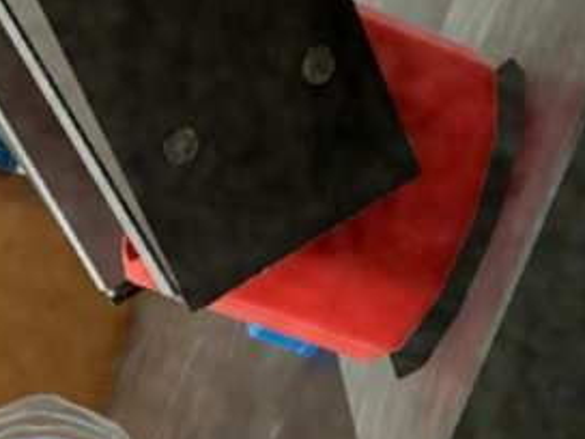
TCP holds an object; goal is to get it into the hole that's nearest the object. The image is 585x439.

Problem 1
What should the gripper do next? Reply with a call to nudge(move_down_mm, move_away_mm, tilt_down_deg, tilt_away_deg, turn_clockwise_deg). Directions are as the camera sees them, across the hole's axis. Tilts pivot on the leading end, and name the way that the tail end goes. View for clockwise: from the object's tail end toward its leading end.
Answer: nudge(0.0, -0.1, 0, 4, 0)
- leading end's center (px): (428, 207)
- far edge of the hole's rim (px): (421, 204)
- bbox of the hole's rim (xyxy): [388, 58, 525, 379]
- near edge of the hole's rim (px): (494, 231)
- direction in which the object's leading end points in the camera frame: [0.89, 0.34, 0.31]
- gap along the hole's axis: 3.1 mm
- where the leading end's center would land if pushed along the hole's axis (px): (454, 216)
